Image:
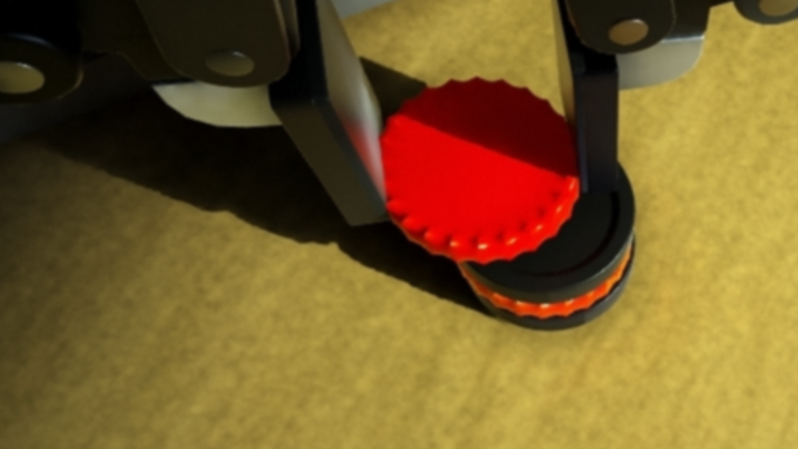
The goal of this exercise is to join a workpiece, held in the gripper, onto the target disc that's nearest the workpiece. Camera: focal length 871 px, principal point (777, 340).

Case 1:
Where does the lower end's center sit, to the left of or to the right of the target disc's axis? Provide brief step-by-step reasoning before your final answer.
Lower end at (483, 178), target disc at (541, 204)
Gap along the axis ≈ 2.6 mm
Pushed straight on, it lands at (484, 185)
Its miss has a component of 52.1 px to the left
Scale that way ≈ 6.07 px/mm
Offset = 52.1 / 6.07 = 8.6 mm
=> Left
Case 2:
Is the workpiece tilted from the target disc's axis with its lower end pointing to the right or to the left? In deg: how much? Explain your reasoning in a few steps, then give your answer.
Lower end at (483, 178)
10 mm back along its center line: (473, 145)
If it were straight, that would be at (476, 149)
The difference has a component of 1.6 px to the left
At about 6.68 px/mm, that's 1.6 / 6.68 = 0.2 mm
Its top leans asin(0.2 / 10) = 1° that way, so its lower end points to the right
=> Right, 1 degree
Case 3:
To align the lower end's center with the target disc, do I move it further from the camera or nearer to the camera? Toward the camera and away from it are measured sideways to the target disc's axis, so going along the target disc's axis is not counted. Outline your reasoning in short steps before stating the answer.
Lower end at (483, 178), target disc at (541, 204)
Gap along the axis ≈ 2.6 mm
Pushed straight on, it lands at (484, 185)
Its miss has a component of 25.4 px further from the camera
Scale that way ≈ 5.36 px/mm
Offset = 25.4 / 5.36 = 4.7 mm
=> Nearer
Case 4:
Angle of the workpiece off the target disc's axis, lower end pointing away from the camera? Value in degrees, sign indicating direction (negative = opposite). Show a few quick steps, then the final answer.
If it were straight, the workpiece would be seen about 28° from end-on
It's seen about 31° from end-on
Its top leans 31 - 28 = 3° further from the camera, so its lower end points nearer to the camera
=> -3
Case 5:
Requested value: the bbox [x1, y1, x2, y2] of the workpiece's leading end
[381, 97, 580, 265]
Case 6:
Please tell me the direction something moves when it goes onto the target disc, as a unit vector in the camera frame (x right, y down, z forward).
[-0.20, 0.29, 0.94]
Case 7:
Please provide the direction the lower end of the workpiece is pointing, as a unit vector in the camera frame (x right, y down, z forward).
[-0.17, 0.34, 0.92]
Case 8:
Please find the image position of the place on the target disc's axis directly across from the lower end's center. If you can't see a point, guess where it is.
(540, 197)
